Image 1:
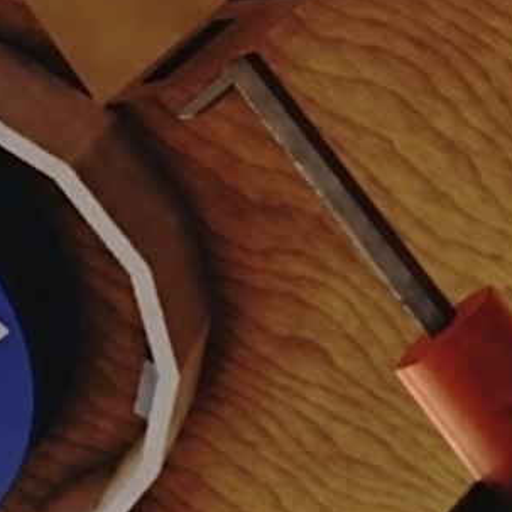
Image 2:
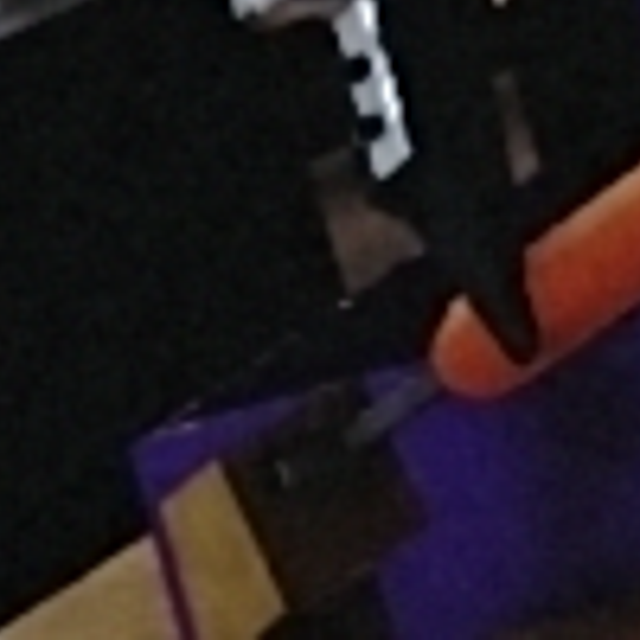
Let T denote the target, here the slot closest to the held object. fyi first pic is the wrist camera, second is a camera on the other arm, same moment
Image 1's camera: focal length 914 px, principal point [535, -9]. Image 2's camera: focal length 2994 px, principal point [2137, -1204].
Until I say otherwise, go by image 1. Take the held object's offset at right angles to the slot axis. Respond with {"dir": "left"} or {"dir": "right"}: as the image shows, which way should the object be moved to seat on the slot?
{"dir": "left"}
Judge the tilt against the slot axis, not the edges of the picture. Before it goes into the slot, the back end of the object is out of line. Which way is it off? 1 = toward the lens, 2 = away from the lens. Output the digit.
2
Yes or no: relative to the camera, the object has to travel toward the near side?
Yes
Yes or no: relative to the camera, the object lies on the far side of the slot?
Yes
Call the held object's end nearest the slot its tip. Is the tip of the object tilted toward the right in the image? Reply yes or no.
no
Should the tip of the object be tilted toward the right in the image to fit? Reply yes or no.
yes
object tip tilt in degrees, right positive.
-2
